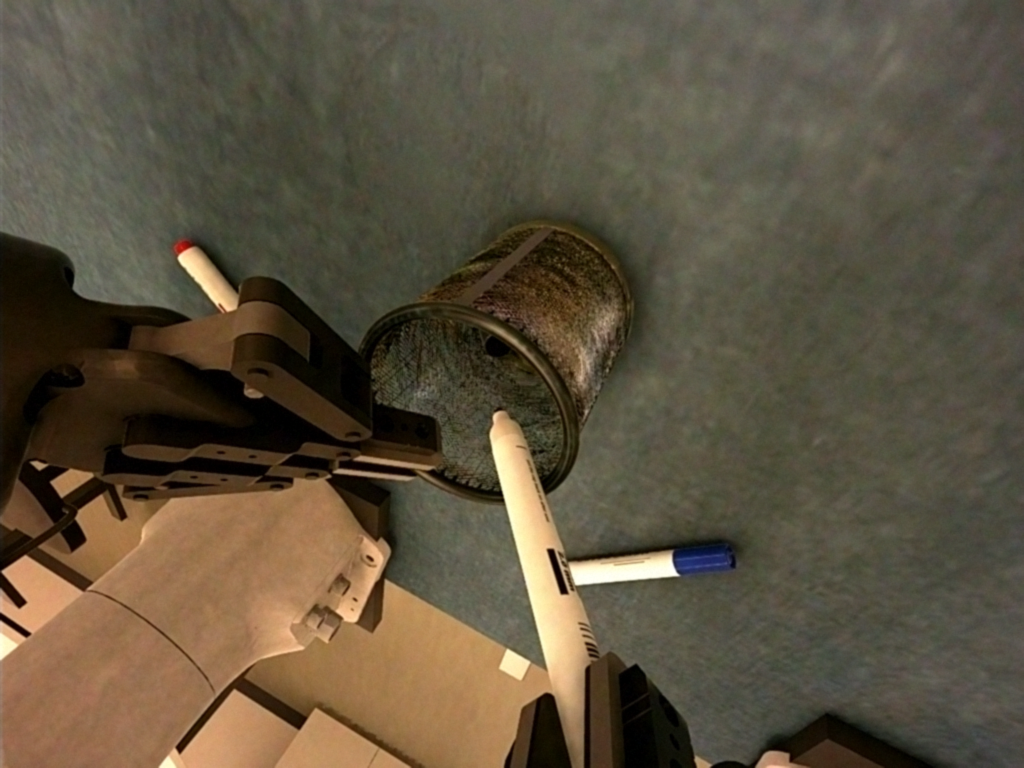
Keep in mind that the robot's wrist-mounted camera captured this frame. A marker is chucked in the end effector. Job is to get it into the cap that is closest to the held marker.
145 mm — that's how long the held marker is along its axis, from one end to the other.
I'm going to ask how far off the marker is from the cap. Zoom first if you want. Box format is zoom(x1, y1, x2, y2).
zoom(380, 310, 580, 510)
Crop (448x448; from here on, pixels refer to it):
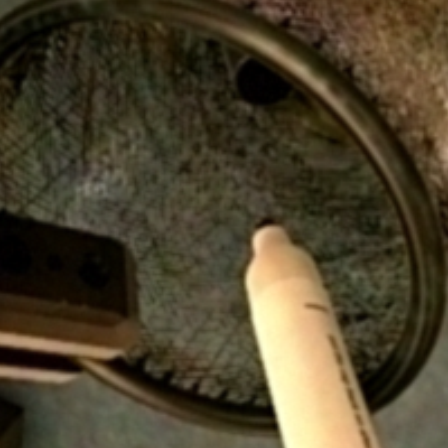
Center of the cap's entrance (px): (266, 79)
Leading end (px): (265, 221)
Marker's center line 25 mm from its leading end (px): (289, 303)
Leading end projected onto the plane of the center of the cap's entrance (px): (239, 126)
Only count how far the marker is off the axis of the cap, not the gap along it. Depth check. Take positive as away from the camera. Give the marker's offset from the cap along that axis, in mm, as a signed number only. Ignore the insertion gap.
+9.5
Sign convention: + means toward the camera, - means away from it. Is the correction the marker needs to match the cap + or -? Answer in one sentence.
The correction is +.
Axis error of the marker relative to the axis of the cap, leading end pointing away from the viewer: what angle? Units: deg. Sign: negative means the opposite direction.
+1
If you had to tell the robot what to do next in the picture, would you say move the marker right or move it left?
I'd say move it right.
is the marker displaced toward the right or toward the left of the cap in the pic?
toward the left
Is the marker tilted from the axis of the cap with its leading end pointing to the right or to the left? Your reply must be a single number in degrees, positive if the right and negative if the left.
-1
